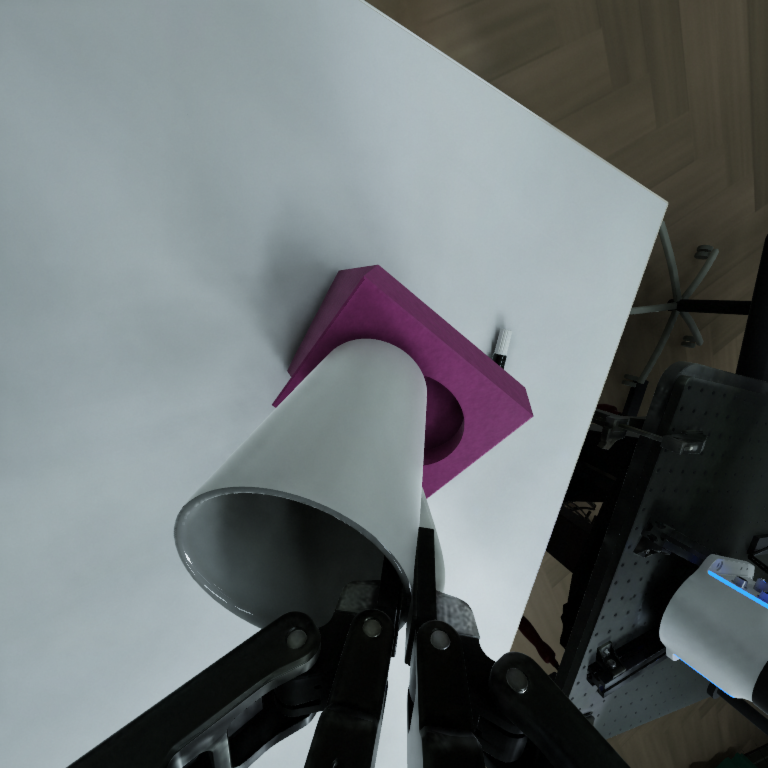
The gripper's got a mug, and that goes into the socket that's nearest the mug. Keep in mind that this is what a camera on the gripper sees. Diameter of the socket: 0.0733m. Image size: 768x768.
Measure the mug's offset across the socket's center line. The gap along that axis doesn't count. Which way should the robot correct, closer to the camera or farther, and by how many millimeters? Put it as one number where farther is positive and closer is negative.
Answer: +17 mm

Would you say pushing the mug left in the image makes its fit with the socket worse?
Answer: Yes

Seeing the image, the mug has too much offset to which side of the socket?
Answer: The left

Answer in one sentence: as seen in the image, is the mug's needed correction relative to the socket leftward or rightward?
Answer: Its needed correction is rightward.

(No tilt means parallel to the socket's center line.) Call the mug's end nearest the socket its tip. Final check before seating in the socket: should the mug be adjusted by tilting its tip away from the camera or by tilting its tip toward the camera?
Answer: It should be adjusted by tilting its tip 2.2° away from the camera.

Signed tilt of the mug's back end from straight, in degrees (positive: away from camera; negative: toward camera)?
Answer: +2.2°
